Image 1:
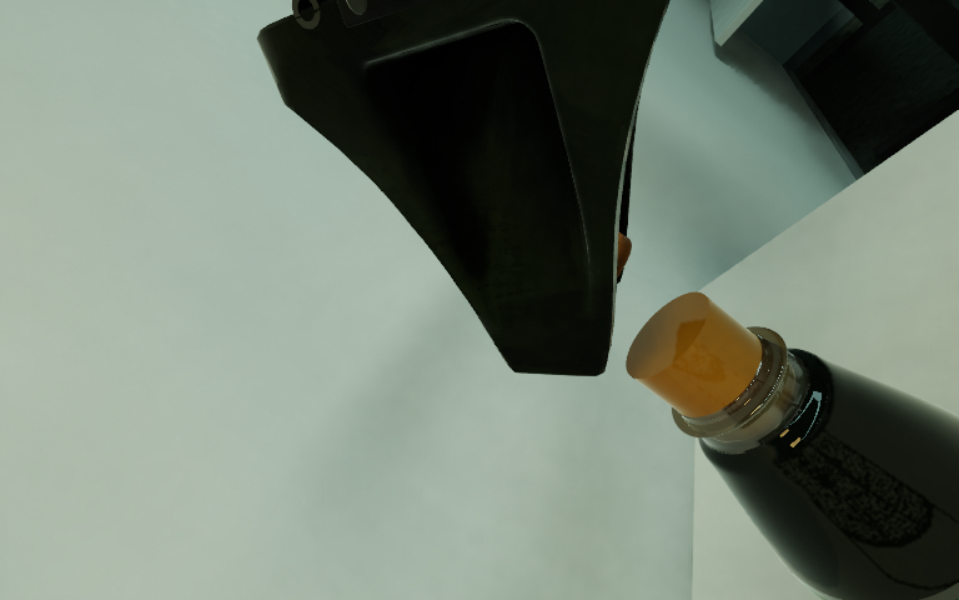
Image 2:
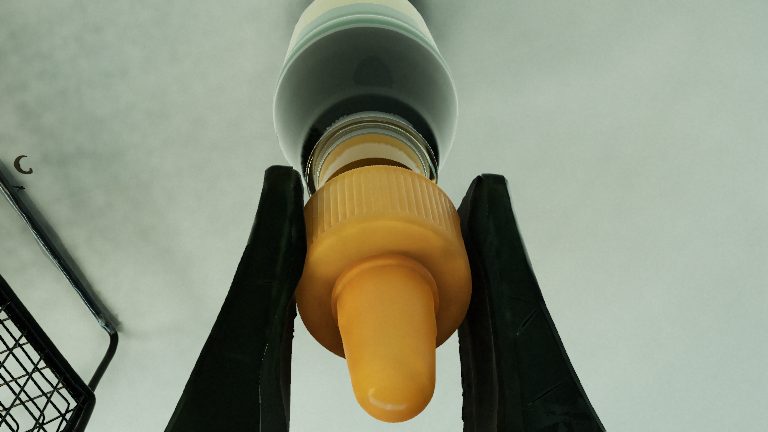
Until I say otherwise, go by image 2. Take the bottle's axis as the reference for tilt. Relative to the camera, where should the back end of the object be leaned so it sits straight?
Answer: Toward the camera

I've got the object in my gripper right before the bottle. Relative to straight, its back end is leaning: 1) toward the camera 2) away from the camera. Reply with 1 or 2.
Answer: 2

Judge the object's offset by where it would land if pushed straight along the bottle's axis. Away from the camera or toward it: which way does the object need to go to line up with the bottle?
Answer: away

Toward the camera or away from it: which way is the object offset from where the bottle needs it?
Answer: Toward
